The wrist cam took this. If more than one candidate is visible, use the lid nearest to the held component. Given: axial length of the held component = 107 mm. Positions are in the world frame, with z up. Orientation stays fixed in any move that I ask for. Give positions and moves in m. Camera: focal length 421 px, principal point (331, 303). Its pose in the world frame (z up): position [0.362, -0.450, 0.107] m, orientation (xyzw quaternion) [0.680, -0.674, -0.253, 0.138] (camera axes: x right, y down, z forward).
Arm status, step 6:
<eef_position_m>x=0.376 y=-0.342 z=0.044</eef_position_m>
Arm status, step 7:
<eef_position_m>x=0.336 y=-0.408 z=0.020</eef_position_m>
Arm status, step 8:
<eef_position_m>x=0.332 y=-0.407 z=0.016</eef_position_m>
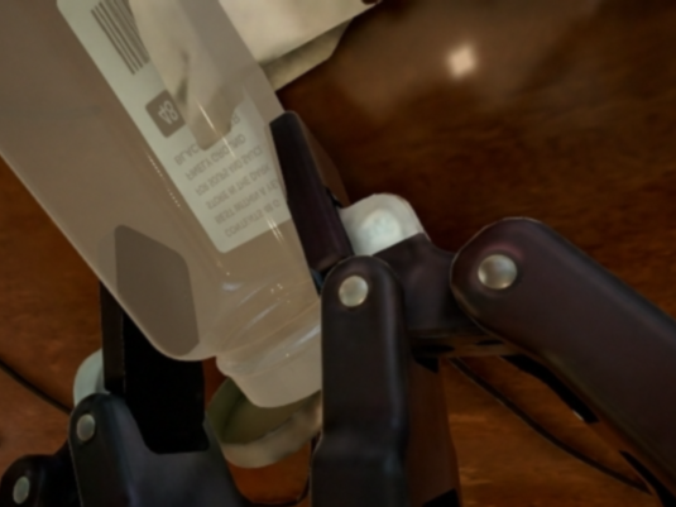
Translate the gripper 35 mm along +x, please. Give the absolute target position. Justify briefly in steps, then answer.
Now at x=0.332 y=-0.407 z=0.016
Move by x=0.035 y=0.000 z=0.000
x: 0.332 + 0.035 = 0.367
y: -0.407 + 0.000 = -0.407
z: 0.016 + 0.000 = 0.016
=> x=0.367 y=-0.407 z=0.016

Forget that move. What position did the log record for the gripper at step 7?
x=0.336 y=-0.408 z=0.020

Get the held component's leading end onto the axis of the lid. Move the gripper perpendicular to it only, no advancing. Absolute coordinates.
x=0.322 y=-0.385 z=0.007
